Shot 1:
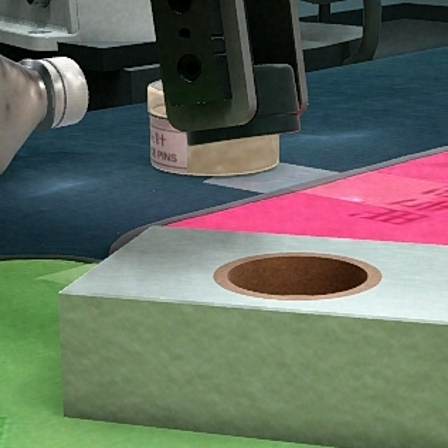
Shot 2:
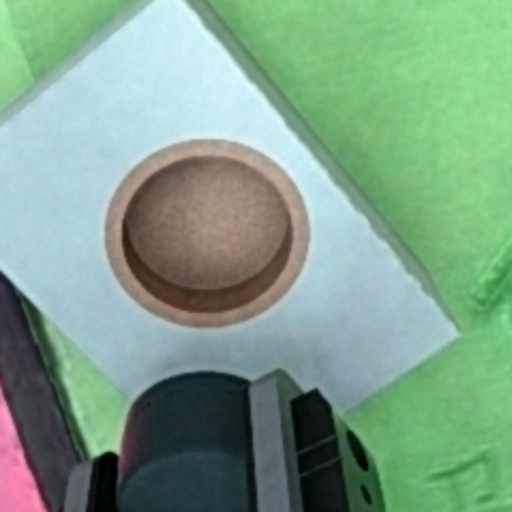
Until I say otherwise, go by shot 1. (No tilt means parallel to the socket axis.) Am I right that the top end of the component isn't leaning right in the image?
Yes
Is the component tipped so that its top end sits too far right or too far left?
left
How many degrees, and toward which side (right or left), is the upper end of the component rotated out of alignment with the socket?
7° to the left
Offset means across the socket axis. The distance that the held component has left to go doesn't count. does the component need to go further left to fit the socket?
no
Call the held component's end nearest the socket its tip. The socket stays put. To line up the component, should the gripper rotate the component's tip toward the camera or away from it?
Rotate the tip 12° away from the camera.
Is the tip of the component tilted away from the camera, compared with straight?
No
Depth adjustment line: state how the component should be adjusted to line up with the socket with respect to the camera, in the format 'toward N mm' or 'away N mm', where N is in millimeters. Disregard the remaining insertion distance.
toward 19.5 mm
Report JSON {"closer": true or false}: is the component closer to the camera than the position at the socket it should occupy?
{"closer": false}
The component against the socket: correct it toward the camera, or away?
toward the camera
